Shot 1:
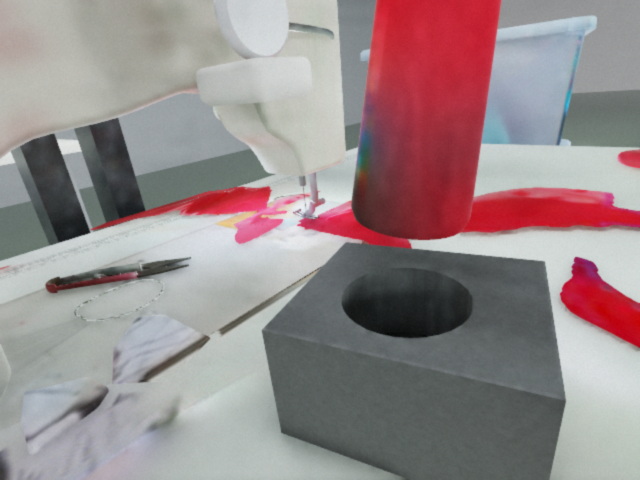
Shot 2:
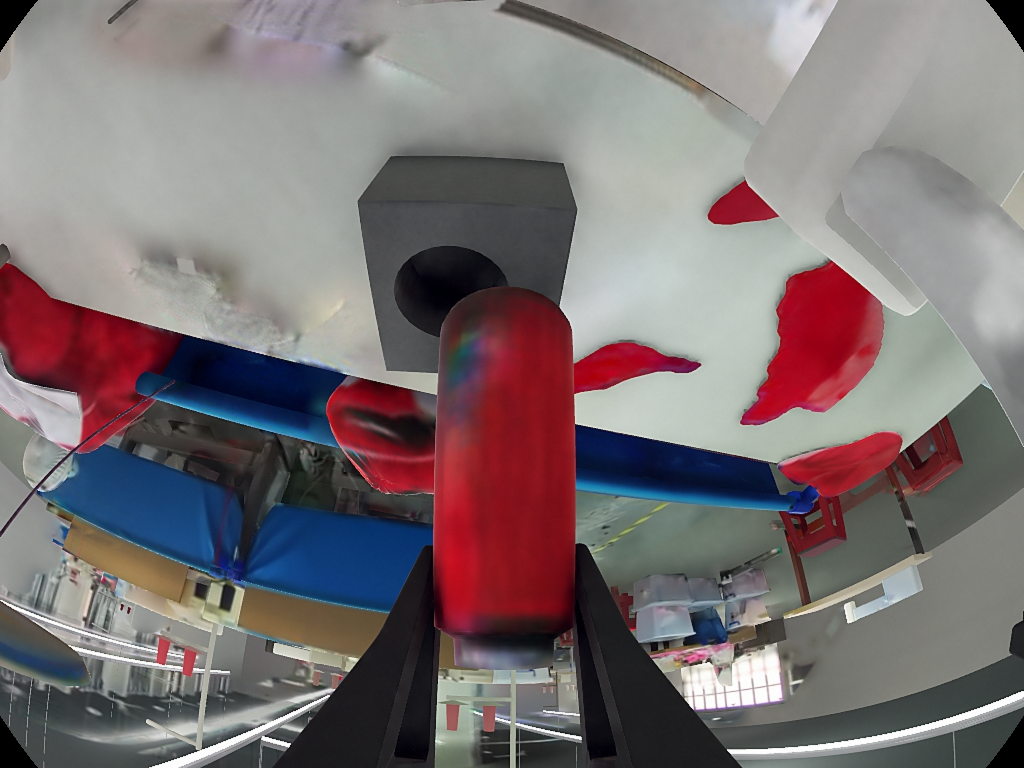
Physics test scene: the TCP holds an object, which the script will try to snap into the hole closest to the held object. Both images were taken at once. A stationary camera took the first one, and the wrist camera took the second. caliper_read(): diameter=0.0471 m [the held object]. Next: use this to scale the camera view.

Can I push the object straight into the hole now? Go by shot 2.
No. Swing the object's rear end 7° towards the camera, pivoting on its leading end. Shift the object 23 mm left and 5 mm away from the camera. Then push it straight in.
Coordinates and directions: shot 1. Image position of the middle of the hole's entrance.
(405, 297)
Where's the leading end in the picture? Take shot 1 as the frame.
(407, 217)
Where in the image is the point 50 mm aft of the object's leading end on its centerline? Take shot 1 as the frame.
(425, 86)
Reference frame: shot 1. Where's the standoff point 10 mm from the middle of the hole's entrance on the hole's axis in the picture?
(404, 274)
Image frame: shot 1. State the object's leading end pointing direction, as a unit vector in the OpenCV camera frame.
[-0.02, 0.90, 0.43]
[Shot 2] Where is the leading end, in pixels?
(506, 330)
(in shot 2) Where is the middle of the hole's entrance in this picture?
(451, 296)
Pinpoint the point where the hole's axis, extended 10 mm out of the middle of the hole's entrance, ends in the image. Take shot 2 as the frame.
(448, 311)
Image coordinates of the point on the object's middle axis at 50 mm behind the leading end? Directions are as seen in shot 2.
(505, 458)
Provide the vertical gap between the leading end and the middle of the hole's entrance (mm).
24 mm
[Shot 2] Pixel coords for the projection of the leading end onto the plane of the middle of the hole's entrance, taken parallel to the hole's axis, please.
(507, 291)
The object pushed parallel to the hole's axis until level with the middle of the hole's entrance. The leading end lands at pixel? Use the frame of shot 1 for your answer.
(408, 269)
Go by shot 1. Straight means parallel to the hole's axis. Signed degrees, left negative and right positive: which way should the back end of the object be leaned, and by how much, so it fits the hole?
-7°
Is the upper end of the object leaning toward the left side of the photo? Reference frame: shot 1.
No
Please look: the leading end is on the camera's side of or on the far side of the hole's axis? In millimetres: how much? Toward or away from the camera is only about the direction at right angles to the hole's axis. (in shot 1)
far side, 23 mm
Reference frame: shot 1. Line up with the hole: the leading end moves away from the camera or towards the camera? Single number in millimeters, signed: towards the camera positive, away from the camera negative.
23
